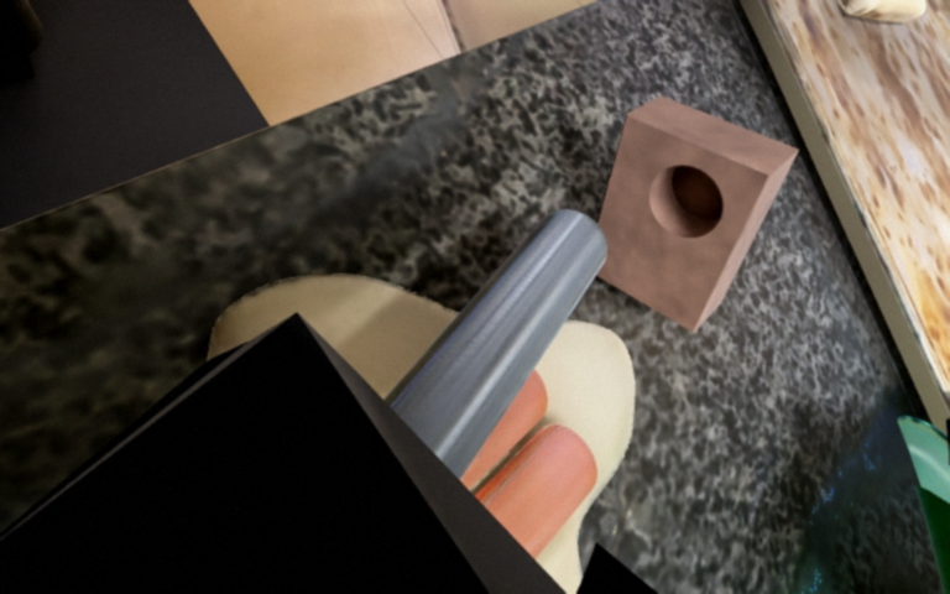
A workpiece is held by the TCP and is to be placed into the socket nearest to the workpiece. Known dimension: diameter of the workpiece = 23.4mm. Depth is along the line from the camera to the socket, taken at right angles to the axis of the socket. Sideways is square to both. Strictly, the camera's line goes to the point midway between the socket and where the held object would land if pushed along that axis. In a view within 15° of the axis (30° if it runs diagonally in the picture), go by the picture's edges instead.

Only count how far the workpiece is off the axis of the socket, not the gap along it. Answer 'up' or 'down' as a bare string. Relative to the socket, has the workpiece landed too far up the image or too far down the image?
up

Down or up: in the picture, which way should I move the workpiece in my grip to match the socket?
down

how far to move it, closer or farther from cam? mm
closer, 14.2 mm

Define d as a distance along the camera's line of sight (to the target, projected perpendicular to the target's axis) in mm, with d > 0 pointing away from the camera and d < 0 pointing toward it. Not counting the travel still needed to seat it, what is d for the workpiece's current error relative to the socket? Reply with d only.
14.2

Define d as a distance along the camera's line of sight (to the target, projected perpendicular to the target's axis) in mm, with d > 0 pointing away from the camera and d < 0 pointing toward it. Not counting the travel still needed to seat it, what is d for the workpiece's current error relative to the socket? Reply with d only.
14.2

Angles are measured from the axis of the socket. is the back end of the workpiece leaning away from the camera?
no

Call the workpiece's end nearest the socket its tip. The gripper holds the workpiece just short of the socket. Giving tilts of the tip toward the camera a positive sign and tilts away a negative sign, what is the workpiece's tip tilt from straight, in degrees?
-6°

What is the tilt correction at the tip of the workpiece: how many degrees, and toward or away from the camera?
6° toward the camera

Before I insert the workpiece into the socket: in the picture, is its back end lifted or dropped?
Dropped

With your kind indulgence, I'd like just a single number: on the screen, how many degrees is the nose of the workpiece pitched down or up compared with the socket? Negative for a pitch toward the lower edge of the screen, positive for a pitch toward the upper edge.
+11°
